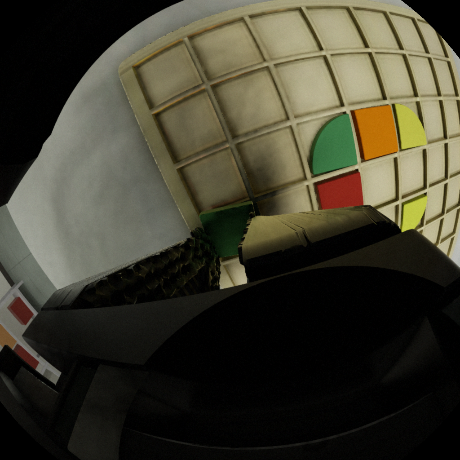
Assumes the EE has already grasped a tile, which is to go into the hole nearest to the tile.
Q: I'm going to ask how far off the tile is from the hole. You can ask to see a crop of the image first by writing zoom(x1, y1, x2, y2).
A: zoom(170, 180, 300, 310)
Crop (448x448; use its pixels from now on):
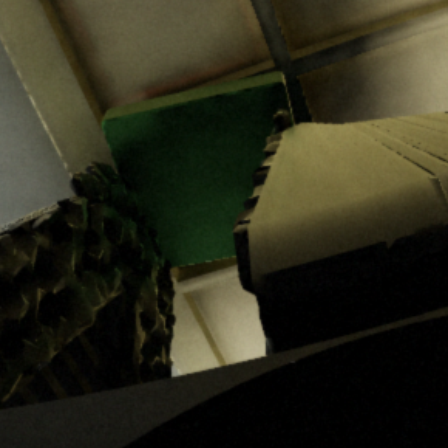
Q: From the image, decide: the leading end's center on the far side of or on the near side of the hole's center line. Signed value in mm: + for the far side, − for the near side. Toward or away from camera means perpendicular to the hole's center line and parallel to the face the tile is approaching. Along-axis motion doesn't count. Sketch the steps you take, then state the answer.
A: Leading end at (214, 169), hole at (224, 190)
Gap along the axis ≈ 1.4 mm
Pushed straight in, it lands at (214, 164)
Its miss has a component of 25.4 px to the near side
Scale that way ≈ 5.83 px/mm
Offset = 25.4 / 5.83 = 4.4 mm
So: -4.4
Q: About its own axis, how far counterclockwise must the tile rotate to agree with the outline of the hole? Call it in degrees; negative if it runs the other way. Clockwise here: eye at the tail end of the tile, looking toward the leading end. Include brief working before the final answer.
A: Across its leading end, its midline runs from (131, 185) to (300, 151)
Matched to the hole, that would run from (135, 194) to (297, 141)
So it's rolled about 7° clockwise
So: 7
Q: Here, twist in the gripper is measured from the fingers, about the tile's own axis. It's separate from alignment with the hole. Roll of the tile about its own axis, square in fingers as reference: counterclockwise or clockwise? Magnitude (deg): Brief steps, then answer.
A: Across its leading end, its midline runs from (131, 185) to (300, 151)
Square in the fingers, that would run from (134, 192) to (298, 144)
So it's rolled about 5° clockwise
So: 5° clockwise
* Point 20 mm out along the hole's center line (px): (222, 267)
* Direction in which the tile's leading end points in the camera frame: [0.05, -0.46, 0.88]
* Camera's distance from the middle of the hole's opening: 10.4 cm
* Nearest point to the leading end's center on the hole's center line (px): (224, 195)
